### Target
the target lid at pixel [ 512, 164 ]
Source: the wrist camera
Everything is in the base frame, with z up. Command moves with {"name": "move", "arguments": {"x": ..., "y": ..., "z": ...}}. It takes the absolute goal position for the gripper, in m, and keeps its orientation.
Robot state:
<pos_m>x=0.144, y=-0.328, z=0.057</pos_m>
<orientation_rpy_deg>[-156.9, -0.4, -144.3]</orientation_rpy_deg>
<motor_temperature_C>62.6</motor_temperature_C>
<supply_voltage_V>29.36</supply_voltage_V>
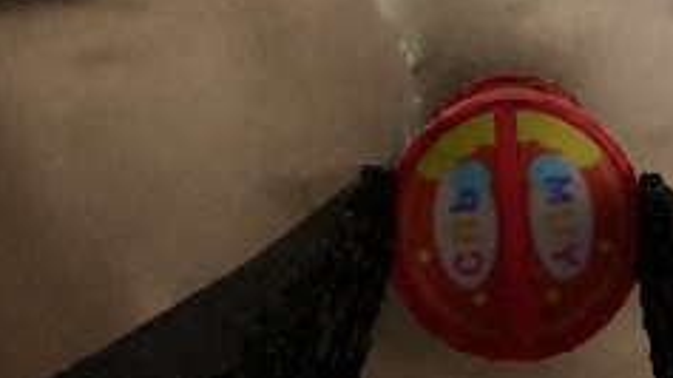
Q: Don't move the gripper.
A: {"name": "move", "arguments": {"x": 0.144, "y": -0.328, "z": 0.057}}
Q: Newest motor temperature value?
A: 62.6 C
